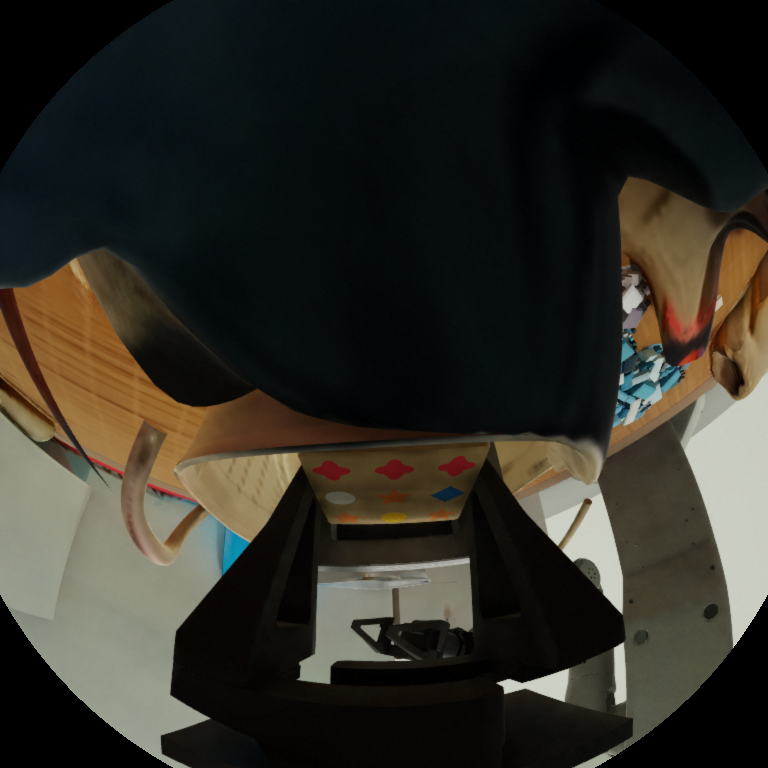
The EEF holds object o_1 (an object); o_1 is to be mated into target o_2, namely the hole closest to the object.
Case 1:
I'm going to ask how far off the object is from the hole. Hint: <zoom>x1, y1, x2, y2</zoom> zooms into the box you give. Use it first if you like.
<zoom>310, 350, 560, 600</zoom>
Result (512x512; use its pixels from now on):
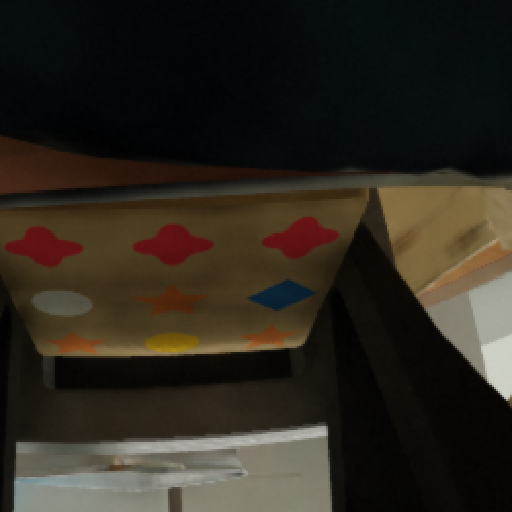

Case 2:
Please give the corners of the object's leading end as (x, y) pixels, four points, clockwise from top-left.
[57, 156], [269, 150], [303, 348], [38, 358]

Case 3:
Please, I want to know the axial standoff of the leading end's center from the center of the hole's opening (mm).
5

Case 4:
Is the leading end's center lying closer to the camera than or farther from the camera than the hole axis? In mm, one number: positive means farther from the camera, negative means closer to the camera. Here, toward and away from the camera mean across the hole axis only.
3

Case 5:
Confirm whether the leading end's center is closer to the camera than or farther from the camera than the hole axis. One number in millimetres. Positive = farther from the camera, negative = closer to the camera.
3

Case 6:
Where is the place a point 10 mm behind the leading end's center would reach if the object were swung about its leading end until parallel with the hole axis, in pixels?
[166, 227]

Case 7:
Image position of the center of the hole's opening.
[167, 267]

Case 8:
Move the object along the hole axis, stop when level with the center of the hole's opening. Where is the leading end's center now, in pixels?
[167, 255]

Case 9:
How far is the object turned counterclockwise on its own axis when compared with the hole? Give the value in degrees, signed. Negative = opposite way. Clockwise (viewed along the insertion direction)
-1

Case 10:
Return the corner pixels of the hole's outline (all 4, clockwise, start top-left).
[50, 168], [271, 156], [306, 374], [42, 389]

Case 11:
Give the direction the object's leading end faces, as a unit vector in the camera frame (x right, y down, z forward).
[0.02, 0.74, 0.68]

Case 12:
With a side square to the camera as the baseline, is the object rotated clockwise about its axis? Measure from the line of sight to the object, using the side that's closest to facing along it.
no

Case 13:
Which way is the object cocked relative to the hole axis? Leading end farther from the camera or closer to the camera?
closer

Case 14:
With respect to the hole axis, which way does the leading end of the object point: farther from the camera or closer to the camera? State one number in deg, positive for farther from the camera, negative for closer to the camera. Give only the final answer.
-7

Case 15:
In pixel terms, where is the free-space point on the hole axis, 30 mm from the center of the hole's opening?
[166, 209]

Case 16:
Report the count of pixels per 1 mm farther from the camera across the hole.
3.9

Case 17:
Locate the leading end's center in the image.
[167, 246]
